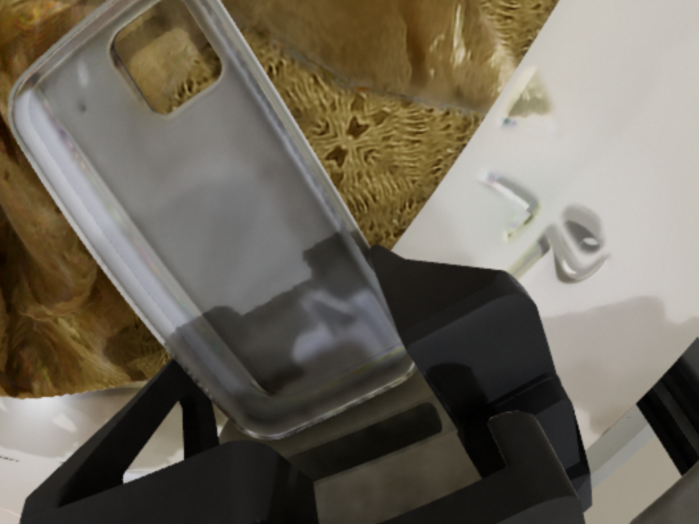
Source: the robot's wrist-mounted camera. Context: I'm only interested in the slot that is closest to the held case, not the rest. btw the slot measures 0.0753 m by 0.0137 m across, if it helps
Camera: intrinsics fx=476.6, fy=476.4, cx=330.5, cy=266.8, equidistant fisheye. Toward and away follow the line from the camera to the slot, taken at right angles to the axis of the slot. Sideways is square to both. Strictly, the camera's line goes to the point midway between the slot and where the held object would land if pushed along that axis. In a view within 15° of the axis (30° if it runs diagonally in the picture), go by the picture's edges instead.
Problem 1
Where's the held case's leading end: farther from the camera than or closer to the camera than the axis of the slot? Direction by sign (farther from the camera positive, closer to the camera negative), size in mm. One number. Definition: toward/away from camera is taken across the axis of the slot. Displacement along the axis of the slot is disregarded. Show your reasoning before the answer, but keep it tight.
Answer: Leading end at [341, 404], slot at [337, 455]
Gap along the axis ≈ 7.4 mm
Pushed straight in, it lands at [349, 414]
Its miss has a component of 23.2 px farther from the camera
Scale that way ≈ 2.22 px/mm
Offset = 23.2 / 2.22 = 10.5 mm
So: +10.5

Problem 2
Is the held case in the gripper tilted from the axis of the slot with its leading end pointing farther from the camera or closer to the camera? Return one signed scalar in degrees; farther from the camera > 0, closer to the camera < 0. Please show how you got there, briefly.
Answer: If it were straight, the held case would be seen about 40° from end-on
It's seen about 54° from end-on
Its tail end leans 54 - 40 = 14° farther from the camera, so its leading end points closer to the camera
So: -14

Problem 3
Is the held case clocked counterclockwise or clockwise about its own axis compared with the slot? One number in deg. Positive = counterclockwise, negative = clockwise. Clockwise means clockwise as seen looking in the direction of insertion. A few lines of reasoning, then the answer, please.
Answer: Across its leading end, its midline runs from [274, 434] to [414, 369]
Matched to the slot, that would run from [274, 434] to [414, 369]
So it's rolled about 0°
So: 0

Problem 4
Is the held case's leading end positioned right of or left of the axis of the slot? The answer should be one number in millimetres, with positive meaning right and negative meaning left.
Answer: +13.0
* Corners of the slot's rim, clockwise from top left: [245, 471], [432, 399], [444, 430], [247, 503]
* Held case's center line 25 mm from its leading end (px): [304, 354]
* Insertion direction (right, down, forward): [0.42, 0.69, 0.59]
